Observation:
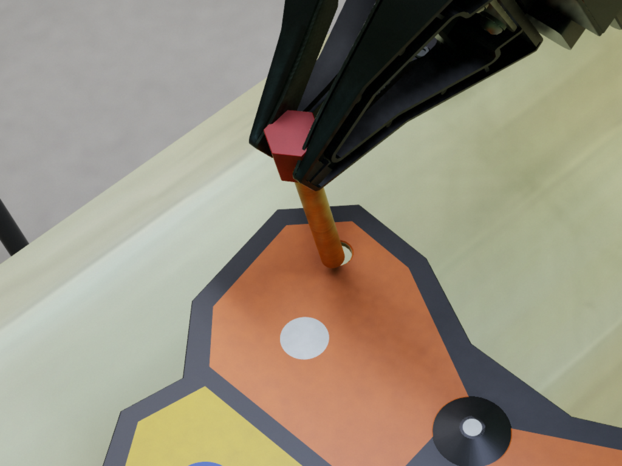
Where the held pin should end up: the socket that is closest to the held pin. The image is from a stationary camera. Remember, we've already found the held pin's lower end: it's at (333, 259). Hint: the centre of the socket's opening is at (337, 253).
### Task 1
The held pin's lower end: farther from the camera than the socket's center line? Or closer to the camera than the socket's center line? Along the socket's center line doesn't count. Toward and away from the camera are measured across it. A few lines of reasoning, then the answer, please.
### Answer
Leading end at (333, 259), socket at (337, 253)
Gap along the axis ≈ 3.7 mm
Pushed straight in, it lands at (333, 265)
Its miss has a component of 12.2 px closer to the camera
Scale that way ≈ 2.46 px/mm
Offset = 12.2 / 2.46 = 5.0 mm
Answer: closer
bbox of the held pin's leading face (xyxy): [321, 248, 345, 270]
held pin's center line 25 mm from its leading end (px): (322, 224)
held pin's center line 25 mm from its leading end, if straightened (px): (331, 216)
